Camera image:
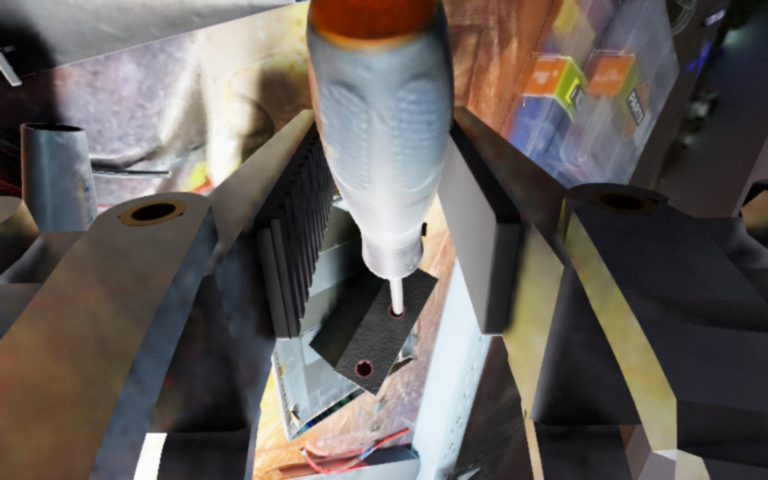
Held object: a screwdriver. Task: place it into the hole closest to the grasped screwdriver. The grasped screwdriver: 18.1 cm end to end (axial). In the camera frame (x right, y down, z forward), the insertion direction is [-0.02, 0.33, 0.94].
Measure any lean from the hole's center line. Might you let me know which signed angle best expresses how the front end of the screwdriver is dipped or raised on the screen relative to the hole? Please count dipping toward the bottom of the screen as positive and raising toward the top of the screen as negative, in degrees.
+8°
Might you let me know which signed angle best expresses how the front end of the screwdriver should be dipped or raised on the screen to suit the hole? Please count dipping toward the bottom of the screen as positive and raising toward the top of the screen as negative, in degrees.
-8°
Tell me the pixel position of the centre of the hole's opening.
(396, 310)
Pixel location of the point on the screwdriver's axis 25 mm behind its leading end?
(397, 298)
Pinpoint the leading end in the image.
(398, 313)
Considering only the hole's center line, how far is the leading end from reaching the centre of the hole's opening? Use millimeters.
Unclear when looking along the axis: about 0 to 6 mm. A side view would settle it.
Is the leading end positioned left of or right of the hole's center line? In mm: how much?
1 mm right
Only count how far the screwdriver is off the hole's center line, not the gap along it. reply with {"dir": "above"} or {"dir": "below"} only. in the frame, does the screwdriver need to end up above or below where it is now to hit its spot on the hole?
{"dir": "above"}
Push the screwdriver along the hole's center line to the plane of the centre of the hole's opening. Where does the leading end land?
(398, 313)
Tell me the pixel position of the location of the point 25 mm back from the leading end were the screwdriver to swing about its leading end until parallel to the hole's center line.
(400, 305)
